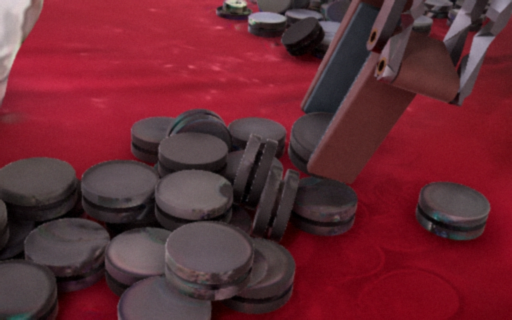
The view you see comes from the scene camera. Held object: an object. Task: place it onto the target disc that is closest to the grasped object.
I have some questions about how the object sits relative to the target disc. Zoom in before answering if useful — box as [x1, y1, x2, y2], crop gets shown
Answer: [240, 100, 380, 240]
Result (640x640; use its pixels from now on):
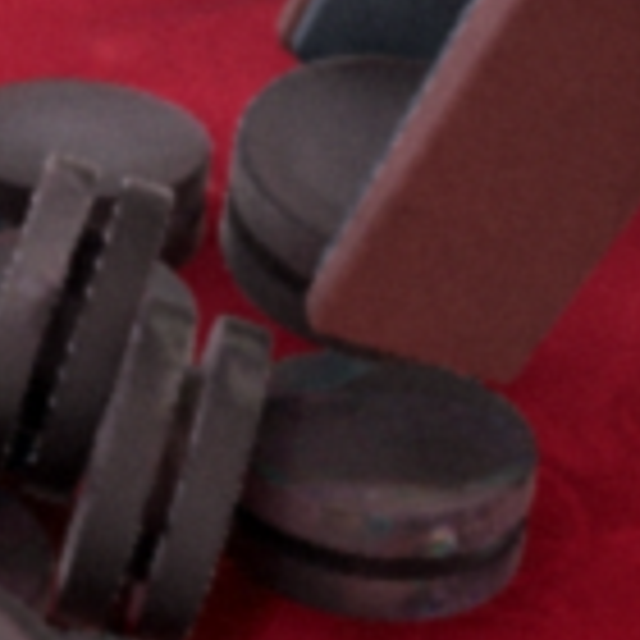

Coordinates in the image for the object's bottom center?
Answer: (383, 255)

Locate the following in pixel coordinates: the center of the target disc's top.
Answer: (379, 428)

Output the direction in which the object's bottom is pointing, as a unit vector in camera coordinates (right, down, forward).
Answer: [-0.09, 0.75, 0.65]

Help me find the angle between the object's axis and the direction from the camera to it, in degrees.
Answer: 51

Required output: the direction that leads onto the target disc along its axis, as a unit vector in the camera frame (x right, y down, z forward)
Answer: [-0.08, 0.88, 0.47]

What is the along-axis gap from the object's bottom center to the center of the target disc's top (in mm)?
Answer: 21

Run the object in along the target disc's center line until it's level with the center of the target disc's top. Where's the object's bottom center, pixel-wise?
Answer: (358, 430)

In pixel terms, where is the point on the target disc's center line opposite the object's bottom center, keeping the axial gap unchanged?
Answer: (405, 253)

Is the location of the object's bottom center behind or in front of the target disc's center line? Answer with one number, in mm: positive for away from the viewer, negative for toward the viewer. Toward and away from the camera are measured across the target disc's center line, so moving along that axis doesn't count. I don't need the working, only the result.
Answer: -1

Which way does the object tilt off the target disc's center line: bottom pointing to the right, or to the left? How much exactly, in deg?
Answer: 3° left

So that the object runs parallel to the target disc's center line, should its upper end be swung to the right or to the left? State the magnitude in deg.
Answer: 3° left

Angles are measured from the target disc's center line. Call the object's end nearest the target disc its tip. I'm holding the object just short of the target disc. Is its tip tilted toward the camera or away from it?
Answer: Away from the camera.

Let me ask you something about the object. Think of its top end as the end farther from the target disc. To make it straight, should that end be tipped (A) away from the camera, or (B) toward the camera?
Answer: A

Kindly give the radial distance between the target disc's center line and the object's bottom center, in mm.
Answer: 2
